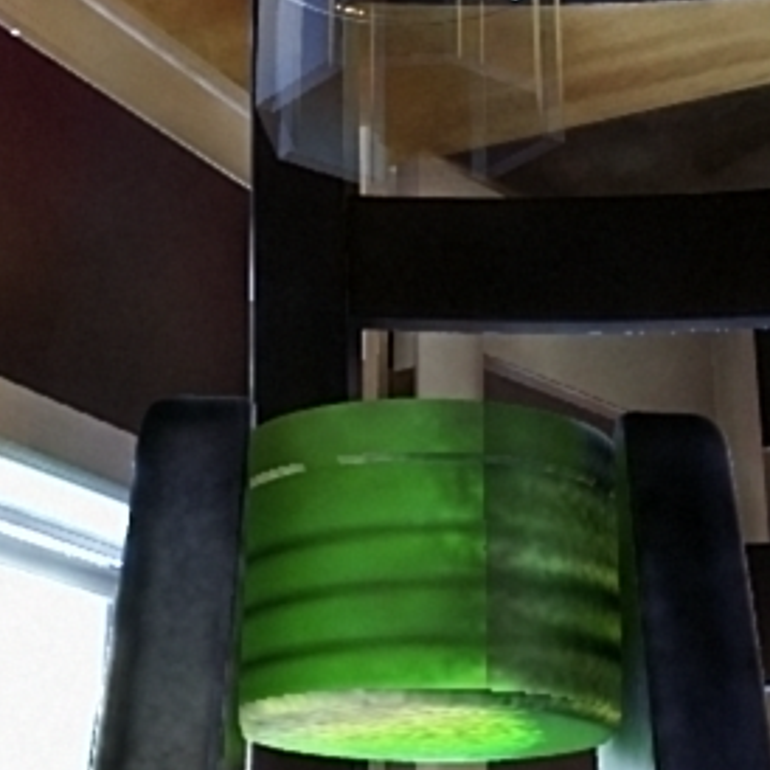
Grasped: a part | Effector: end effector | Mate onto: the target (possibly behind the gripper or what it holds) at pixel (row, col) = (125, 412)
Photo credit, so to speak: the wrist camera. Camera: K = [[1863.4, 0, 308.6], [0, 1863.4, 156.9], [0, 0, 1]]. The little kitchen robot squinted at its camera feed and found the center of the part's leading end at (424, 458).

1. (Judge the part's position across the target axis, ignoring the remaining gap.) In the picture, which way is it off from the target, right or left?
right
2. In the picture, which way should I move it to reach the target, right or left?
left
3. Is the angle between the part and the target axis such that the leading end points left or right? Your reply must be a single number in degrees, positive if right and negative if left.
0
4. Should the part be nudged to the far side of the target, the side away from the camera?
No
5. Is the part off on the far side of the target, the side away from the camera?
Yes
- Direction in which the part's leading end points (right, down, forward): [0.02, -0.90, 0.43]
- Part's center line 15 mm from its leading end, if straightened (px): (425, 692)
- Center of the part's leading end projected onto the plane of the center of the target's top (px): (422, 194)
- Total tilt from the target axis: 1°
